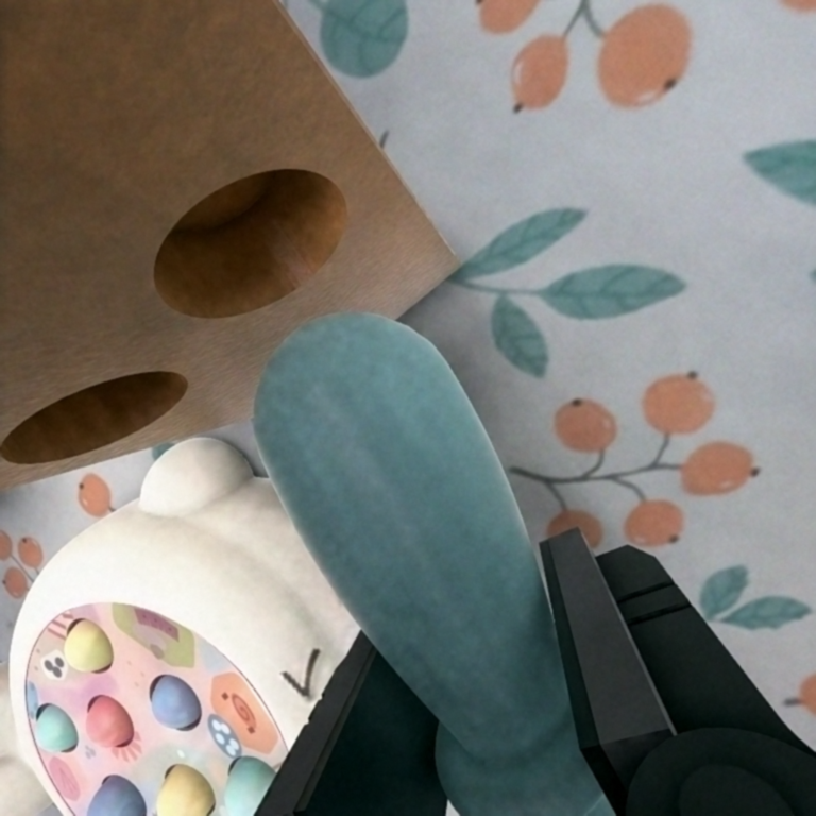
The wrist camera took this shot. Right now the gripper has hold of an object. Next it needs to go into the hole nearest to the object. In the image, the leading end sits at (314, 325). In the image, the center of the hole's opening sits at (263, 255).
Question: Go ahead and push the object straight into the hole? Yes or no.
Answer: No. Swing the object's tail end 7° right, pivoting on its leading end. Move the object 2 mm away from the camera. Then guide it straight in.
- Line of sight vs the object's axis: 70°
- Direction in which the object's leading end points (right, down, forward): [-0.47, -0.88, 0.04]
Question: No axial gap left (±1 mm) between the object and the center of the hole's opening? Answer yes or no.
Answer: No
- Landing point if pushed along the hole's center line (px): (260, 248)
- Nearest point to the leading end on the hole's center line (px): (315, 330)
